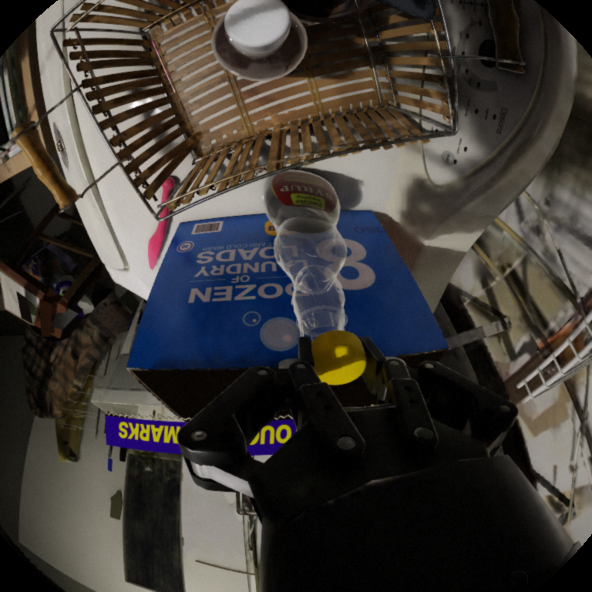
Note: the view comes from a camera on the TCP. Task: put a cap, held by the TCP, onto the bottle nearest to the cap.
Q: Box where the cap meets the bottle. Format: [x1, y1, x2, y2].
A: [280, 300, 390, 410]
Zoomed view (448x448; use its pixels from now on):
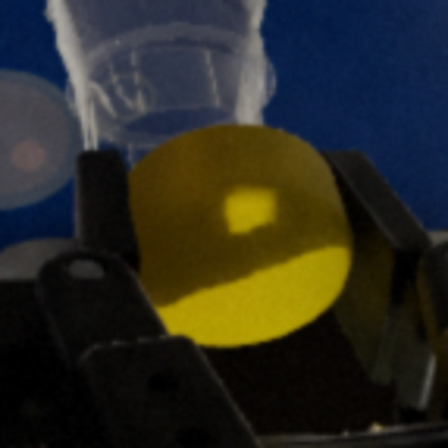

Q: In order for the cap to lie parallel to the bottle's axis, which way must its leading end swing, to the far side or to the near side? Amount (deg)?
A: Near side, 15°

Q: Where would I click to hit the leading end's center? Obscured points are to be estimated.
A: [226, 207]

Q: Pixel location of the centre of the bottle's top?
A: [175, 156]

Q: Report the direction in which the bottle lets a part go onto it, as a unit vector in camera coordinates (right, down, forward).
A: [-0.08, -0.73, 0.68]

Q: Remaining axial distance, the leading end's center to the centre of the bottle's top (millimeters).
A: 11 mm

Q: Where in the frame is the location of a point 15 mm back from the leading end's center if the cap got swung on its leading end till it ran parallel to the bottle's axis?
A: [241, 291]

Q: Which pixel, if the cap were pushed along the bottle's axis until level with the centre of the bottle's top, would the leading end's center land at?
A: [215, 149]

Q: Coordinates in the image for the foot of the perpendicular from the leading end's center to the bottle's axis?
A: [185, 214]

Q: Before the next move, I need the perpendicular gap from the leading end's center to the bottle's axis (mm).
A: 7 mm
